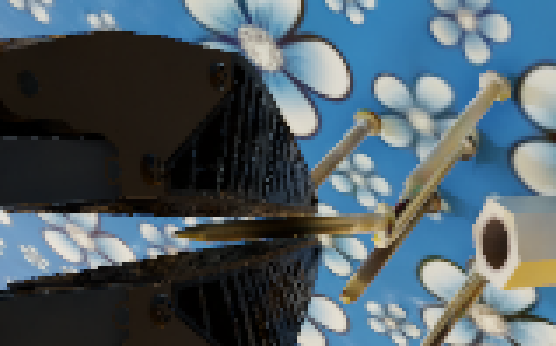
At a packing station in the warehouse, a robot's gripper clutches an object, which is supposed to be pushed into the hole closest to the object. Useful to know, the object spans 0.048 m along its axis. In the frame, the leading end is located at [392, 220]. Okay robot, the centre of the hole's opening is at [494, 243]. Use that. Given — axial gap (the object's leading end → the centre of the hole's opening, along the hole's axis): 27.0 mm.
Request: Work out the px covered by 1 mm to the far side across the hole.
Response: 2.0
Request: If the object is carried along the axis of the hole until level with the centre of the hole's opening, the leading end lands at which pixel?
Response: [490, 216]
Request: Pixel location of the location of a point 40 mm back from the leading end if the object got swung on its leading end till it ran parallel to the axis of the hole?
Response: [216, 229]
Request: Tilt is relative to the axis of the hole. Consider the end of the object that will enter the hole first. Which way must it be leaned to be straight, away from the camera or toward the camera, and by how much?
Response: Away from the camera, 4°
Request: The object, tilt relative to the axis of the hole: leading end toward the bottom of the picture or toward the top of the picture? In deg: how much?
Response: Up, 1 degree
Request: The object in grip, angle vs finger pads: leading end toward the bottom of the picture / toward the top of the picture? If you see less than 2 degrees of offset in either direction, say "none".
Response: none
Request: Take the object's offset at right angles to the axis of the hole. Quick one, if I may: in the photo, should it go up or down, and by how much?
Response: Down, 7.1 mm
